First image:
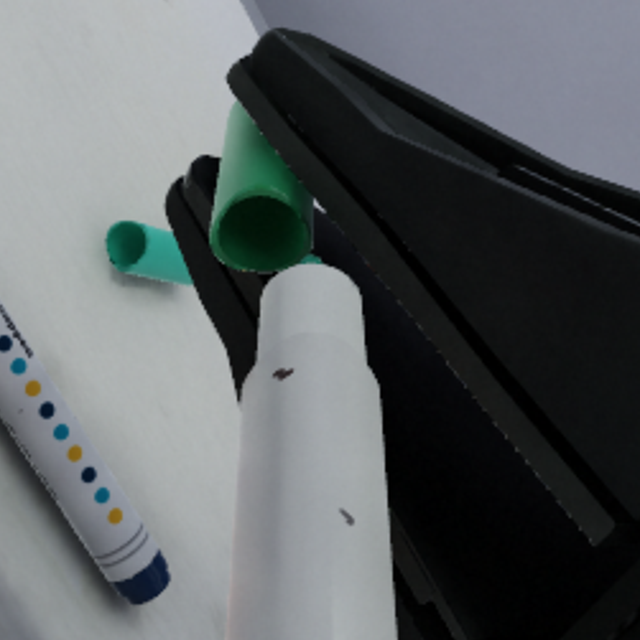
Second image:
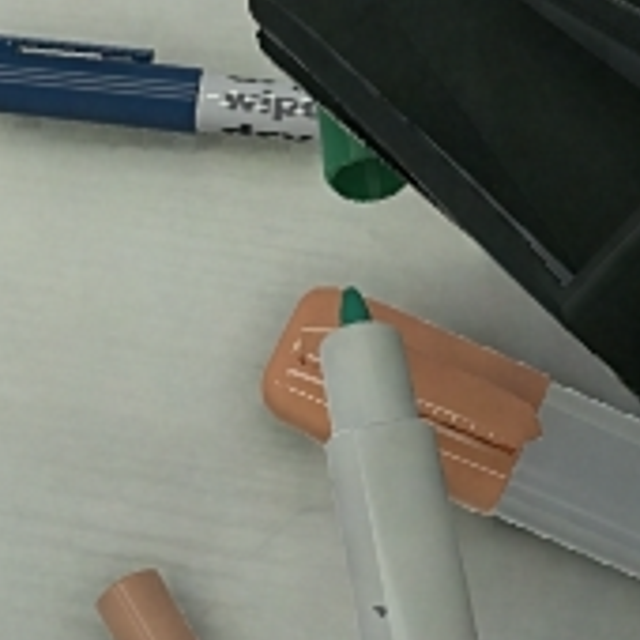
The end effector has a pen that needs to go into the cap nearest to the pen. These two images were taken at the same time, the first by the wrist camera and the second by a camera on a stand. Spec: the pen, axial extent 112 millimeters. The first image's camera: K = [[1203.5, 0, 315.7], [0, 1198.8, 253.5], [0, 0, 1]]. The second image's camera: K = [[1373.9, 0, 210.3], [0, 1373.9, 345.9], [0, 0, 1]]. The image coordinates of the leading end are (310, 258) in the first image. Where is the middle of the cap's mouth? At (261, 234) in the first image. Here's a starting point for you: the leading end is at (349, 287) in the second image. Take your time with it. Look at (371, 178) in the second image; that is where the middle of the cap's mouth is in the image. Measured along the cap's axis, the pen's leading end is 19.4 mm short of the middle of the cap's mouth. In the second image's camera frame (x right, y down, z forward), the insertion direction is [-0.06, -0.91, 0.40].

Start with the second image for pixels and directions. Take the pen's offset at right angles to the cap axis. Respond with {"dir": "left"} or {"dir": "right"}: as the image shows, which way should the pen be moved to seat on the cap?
{"dir": "right"}
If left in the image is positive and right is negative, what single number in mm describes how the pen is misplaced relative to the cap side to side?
+4 mm
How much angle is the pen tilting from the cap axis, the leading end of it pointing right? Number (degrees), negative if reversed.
-4
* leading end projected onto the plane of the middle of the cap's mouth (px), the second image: (333, 142)
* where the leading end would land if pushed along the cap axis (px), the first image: (311, 166)
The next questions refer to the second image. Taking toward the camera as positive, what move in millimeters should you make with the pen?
-10 mm
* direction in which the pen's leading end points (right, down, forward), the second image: [-0.14, -0.92, 0.37]
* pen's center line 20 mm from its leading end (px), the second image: (381, 453)
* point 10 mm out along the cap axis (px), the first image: (257, 281)
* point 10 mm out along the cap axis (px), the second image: (380, 249)
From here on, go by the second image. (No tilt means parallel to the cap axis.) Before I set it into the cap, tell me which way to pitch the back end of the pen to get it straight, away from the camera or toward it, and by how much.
Toward the camera by 2°
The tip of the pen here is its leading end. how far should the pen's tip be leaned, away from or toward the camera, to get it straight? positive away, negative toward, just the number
+2°
